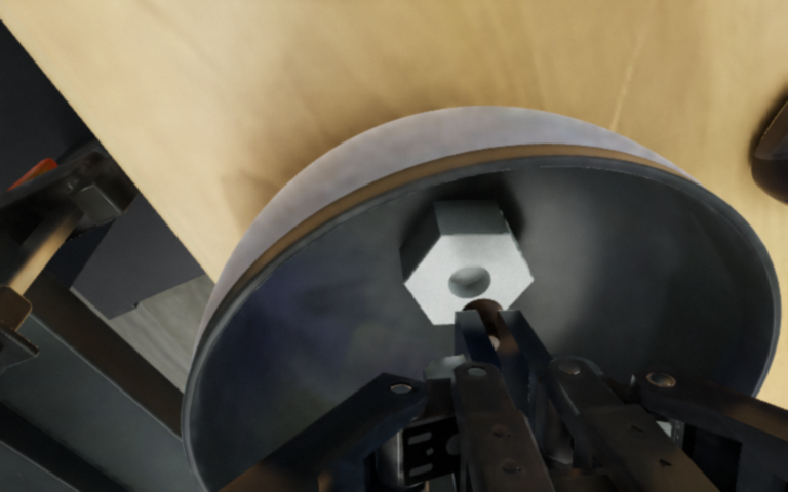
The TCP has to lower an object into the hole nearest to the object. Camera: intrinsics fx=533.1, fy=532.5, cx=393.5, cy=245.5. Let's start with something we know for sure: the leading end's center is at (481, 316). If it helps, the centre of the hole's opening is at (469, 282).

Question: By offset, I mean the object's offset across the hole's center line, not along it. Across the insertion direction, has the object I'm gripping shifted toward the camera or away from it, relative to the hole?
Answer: It has shifted toward the camera.
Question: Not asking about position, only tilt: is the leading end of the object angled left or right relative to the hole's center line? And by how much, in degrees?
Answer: Right, 1 deg
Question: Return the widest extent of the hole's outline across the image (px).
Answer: 43 px
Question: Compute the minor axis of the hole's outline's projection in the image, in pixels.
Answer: 33 px
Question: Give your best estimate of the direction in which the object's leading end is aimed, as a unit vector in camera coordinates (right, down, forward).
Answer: [-0.02, -0.50, 0.87]
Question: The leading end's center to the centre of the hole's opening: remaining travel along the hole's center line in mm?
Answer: 22.5 mm
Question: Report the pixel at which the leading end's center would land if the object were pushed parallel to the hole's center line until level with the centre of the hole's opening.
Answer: (469, 274)
